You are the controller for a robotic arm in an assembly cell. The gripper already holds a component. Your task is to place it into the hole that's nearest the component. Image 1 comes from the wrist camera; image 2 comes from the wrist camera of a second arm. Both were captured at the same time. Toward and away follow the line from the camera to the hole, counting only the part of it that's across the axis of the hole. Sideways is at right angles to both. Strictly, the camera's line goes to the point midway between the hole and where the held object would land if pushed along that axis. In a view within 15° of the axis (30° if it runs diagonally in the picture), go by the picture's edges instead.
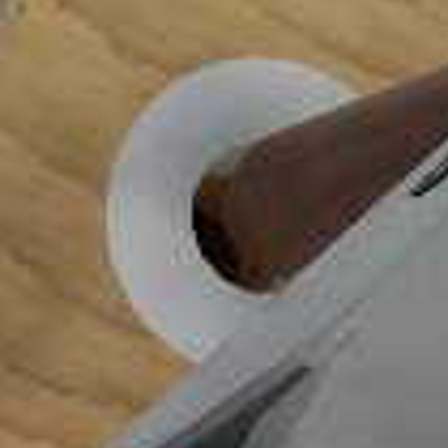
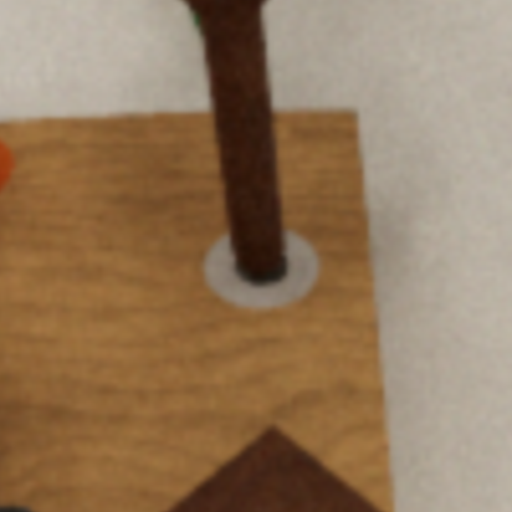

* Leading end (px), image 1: [279, 211]
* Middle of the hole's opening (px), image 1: [266, 216]
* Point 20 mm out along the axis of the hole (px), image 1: [361, 161]
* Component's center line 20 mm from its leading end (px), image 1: [391, 173]
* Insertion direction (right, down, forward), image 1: [-0.47, 0.33, 0.82]
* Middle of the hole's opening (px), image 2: [261, 265]
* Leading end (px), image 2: [260, 260]
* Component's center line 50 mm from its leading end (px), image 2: [236, 64]
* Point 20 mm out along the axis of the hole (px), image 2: [260, 195]
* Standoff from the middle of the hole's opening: 2 mm
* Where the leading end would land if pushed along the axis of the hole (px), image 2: [260, 266]
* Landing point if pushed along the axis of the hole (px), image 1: [271, 215]
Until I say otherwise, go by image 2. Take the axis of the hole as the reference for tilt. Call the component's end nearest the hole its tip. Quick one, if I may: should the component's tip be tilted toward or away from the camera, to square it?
Away
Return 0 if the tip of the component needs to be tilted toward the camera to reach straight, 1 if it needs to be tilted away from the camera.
1
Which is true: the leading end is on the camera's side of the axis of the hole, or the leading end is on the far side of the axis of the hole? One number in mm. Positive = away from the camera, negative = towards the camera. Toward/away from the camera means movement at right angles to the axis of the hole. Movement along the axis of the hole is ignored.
0
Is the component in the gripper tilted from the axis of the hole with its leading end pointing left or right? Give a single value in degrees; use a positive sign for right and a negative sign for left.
4
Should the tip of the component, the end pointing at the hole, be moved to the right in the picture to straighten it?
No
